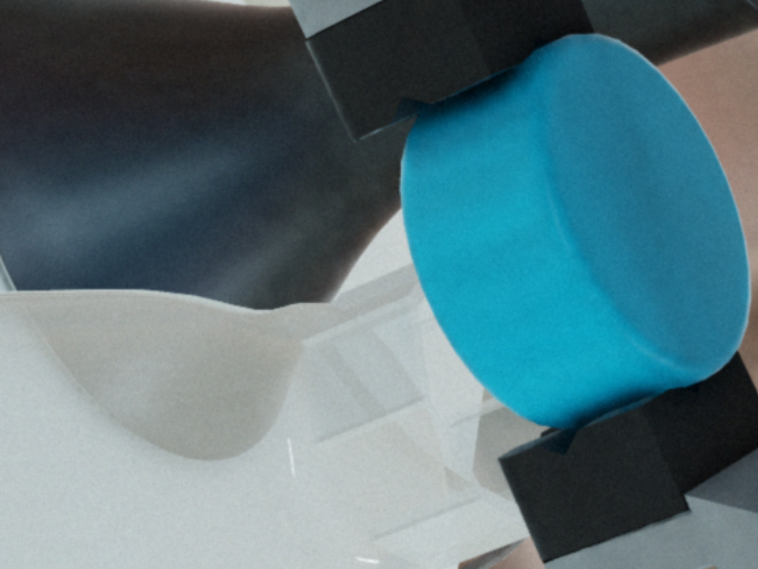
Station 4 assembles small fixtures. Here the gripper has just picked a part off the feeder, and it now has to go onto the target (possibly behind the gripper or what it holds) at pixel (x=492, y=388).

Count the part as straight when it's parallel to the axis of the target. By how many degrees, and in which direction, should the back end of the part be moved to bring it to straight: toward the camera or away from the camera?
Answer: 5°, away from the camera

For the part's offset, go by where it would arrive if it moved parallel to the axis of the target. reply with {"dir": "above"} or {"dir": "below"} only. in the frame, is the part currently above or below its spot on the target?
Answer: {"dir": "above"}

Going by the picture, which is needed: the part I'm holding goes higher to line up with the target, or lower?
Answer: lower
